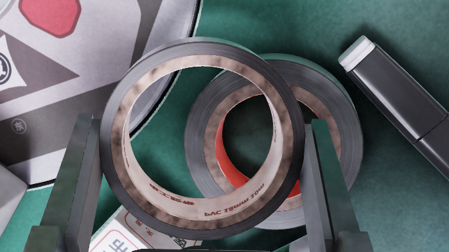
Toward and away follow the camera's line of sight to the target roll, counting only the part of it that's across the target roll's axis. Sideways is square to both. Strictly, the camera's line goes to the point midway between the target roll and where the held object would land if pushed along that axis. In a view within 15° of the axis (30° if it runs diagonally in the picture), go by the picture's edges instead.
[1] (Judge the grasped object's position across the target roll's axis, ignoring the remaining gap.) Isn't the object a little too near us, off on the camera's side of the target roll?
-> Yes
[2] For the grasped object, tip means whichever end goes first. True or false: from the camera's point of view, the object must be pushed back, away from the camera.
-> True
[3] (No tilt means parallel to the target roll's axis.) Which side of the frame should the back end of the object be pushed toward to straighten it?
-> Left
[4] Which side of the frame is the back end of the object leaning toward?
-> Right
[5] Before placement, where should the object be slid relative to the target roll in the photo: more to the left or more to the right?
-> It should be slid more to the right.
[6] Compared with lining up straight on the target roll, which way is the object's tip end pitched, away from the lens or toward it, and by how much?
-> Away from the lens, 6°
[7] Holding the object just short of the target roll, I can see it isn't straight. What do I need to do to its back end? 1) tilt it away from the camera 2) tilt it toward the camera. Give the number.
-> 1
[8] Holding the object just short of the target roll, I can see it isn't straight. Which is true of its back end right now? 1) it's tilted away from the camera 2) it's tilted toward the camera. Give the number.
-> 2
